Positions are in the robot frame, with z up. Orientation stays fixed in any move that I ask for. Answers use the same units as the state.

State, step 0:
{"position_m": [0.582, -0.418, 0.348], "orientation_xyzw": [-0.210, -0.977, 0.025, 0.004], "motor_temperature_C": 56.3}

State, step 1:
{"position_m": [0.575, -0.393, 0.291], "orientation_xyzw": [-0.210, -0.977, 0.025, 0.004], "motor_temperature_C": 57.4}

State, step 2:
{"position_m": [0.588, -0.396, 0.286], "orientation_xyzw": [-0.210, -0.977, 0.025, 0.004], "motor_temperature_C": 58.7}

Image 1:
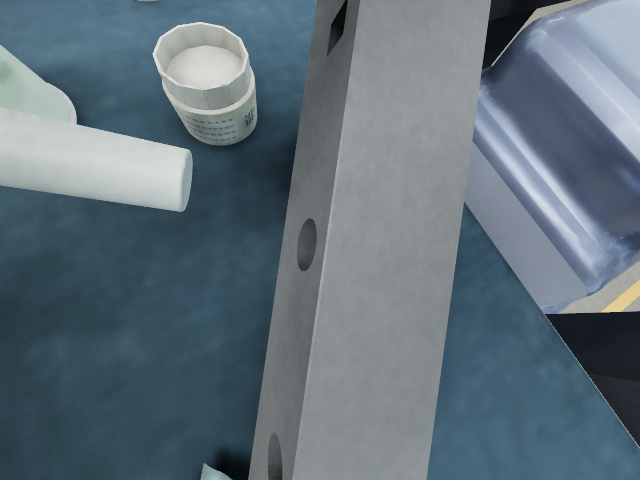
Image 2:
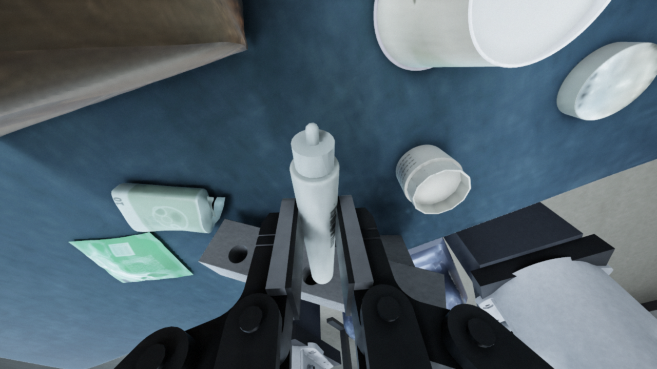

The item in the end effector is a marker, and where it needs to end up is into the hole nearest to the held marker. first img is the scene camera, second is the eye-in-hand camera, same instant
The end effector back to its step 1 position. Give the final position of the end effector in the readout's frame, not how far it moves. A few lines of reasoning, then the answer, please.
Now at [0.588, -0.396, 0.286]
Move by [-0.013, 0.003, 0.005]
x: 0.588 - 0.013 = 0.575
y: -0.396 + 0.003 = -0.393
z: 0.286 + 0.005 = 0.291
So: [0.575, -0.393, 0.291]
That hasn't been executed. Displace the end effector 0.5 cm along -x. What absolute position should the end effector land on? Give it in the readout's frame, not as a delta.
[0.583, -0.396, 0.286]
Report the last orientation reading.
[-0.210, -0.977, 0.025, 0.004]
